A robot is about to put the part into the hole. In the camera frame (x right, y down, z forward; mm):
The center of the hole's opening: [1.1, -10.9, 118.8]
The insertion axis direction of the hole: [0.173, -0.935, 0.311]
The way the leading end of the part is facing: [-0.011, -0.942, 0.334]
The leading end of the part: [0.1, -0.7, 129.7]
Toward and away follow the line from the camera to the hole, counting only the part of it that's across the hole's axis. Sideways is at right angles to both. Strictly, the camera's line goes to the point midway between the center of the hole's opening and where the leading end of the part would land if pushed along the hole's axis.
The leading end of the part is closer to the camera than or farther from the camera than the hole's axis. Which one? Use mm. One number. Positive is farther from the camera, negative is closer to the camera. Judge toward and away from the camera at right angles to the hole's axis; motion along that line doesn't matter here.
13.6
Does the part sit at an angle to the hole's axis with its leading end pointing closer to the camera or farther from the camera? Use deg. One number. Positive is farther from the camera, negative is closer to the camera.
2
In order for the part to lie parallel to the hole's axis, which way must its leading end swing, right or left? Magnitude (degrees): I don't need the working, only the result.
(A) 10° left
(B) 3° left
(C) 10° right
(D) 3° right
C
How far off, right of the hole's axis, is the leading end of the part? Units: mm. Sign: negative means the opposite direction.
1.0
